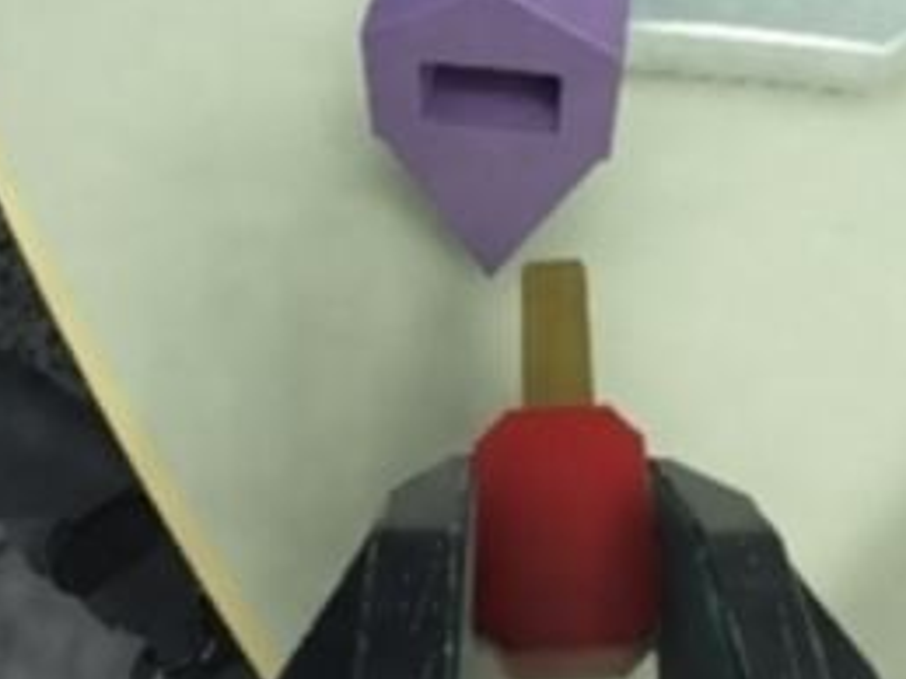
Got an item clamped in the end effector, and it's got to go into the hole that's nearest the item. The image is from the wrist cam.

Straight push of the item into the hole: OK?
No. Tilt the item's back end 6.1° left and 11.1° farther from the camera, pivoting on its leading end. Turn it 5.8° clockwise, as seen from its back end. Move the item 13.7 mm left and 4.0 mm farther from the camera. Then guide it straight in.

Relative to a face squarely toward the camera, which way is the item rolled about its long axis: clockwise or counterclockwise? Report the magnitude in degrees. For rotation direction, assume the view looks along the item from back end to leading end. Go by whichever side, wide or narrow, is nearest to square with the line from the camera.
counterclockwise, 1.1°

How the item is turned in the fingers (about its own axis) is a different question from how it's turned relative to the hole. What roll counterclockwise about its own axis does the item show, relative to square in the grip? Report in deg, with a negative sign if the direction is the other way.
5.8

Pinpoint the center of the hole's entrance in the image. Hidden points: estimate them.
(489, 99)

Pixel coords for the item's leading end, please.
(553, 263)

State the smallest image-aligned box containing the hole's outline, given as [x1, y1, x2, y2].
[417, 61, 562, 135]

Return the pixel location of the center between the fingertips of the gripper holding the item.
(559, 472)

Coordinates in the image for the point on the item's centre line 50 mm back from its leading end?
(565, 581)

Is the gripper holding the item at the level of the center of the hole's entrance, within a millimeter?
no

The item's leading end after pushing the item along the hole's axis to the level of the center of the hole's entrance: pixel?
(576, 96)

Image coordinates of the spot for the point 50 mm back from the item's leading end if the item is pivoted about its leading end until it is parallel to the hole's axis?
(508, 608)

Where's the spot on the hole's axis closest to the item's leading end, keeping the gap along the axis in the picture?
(455, 263)
